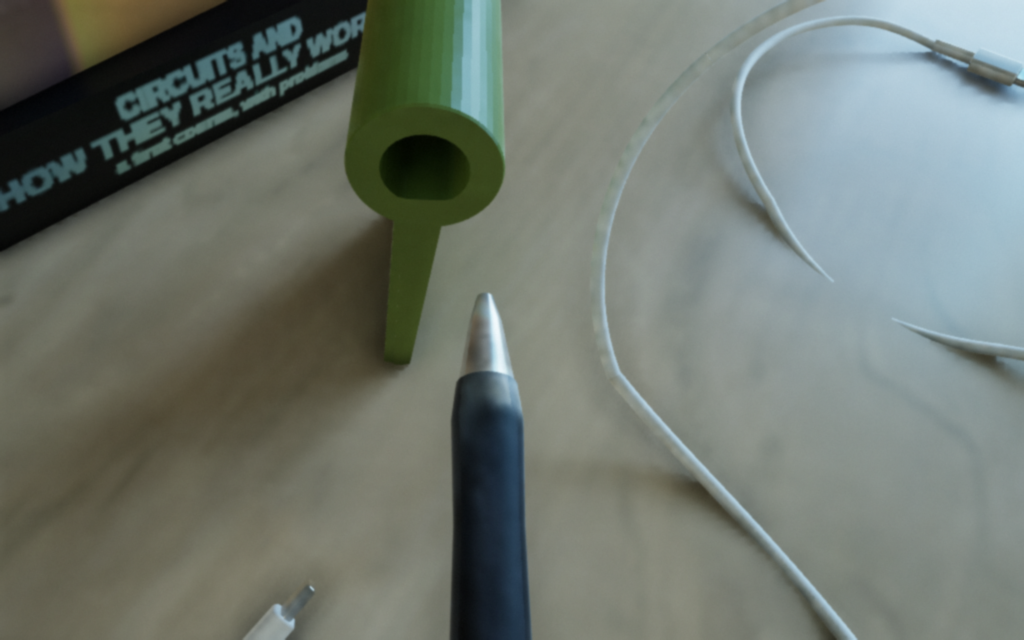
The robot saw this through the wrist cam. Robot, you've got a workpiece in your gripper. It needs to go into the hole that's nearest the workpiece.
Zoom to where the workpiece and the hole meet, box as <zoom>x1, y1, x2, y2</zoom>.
<zoom>150, 0, 730, 580</zoom>
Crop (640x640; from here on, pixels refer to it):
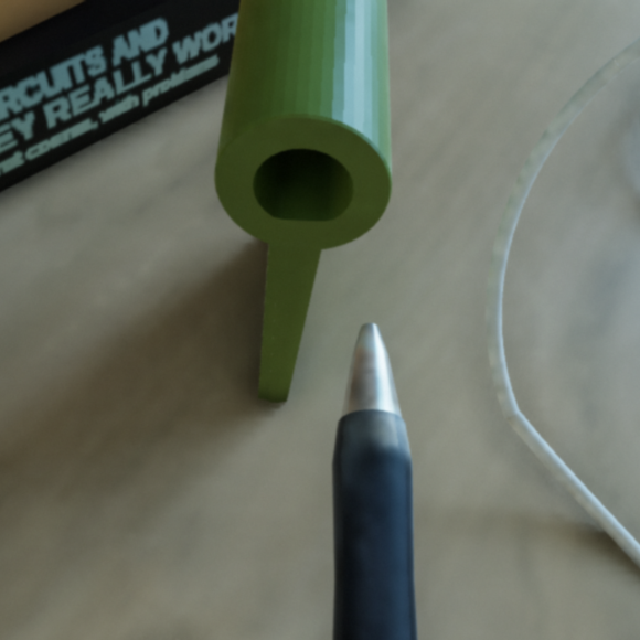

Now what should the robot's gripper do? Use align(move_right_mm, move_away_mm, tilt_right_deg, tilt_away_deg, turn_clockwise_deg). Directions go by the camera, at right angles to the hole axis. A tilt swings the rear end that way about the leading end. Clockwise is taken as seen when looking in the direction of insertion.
align(-10.6, -5.2, 0, -7, 0)
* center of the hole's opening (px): (303, 188)
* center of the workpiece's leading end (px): (369, 328)
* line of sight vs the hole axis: 41 deg
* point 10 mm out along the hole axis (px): (300, 233)
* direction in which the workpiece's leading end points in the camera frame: [-0.01, -0.85, 0.53]
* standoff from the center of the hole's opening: 23.7 mm
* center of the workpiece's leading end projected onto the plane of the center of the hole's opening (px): (369, 216)
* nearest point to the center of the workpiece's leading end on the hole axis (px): (296, 301)
